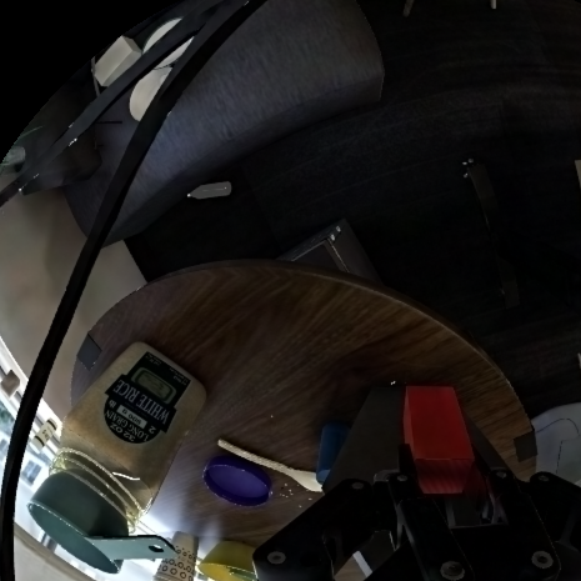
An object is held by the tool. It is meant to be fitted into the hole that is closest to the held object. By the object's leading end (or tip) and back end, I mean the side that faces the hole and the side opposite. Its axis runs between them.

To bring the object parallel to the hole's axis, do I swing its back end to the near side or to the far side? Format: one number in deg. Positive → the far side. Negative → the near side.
-2
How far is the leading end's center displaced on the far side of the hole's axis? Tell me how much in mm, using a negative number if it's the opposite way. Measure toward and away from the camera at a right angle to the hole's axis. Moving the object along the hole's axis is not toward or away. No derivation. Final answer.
5
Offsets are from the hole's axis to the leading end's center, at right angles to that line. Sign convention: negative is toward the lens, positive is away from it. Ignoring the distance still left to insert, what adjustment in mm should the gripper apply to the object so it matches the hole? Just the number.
-5
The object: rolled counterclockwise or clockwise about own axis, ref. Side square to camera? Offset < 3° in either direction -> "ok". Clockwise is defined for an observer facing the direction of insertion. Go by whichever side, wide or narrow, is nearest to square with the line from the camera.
Counterclockwise
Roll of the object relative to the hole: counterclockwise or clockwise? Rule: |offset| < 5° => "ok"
ok
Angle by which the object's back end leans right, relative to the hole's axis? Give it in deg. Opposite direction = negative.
1
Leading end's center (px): (429,453)
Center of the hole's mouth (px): (424,485)
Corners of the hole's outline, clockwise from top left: (397,451), (440,449), (455,525), (403,528)
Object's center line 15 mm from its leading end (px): (433,435)
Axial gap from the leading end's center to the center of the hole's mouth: 27 mm
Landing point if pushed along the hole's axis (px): (425,479)
